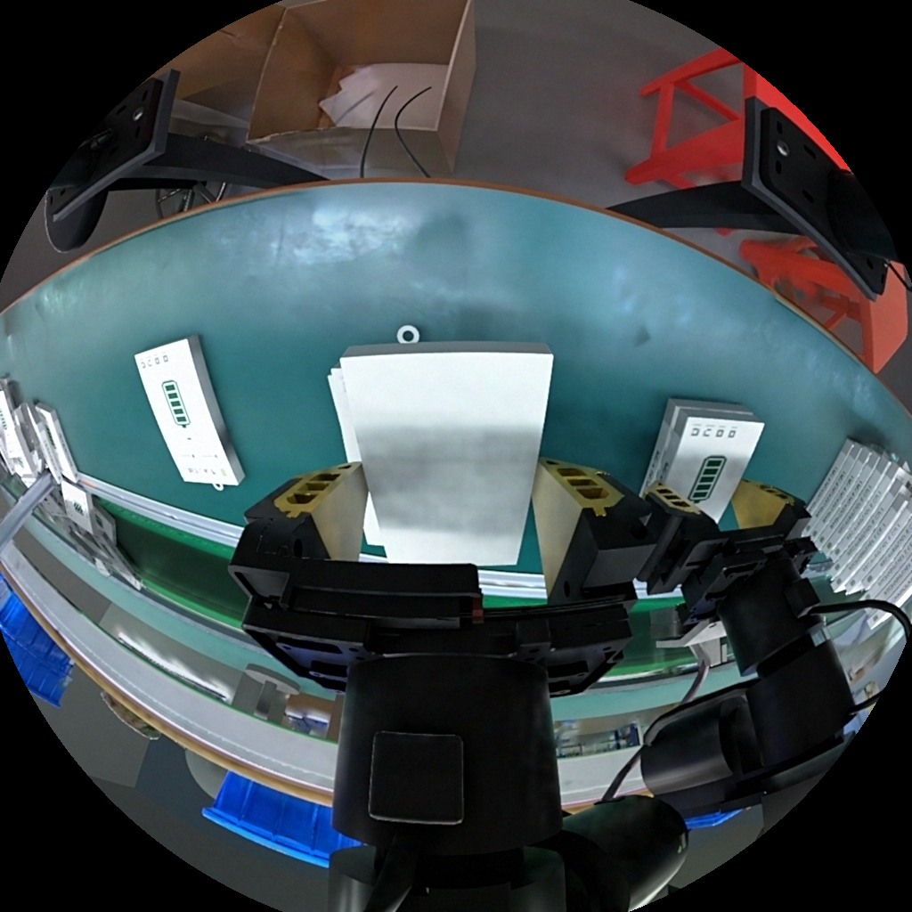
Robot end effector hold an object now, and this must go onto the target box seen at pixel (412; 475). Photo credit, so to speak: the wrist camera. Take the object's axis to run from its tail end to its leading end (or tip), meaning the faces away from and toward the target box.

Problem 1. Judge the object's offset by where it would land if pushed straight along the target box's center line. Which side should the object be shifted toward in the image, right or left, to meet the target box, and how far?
Left, 19.4 mm
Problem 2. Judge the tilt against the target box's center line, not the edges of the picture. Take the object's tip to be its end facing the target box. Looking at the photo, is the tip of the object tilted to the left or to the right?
To the left.
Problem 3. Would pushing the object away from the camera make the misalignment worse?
No
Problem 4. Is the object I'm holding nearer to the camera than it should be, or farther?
It's nearer than it should be.
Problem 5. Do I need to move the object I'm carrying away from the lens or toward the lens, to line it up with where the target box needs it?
I need to move it away from the lens.
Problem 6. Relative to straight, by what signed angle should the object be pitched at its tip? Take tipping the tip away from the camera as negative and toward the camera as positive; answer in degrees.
-4°
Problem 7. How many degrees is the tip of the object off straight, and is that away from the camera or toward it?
4°, toward the camera
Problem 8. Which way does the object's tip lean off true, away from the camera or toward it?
Toward
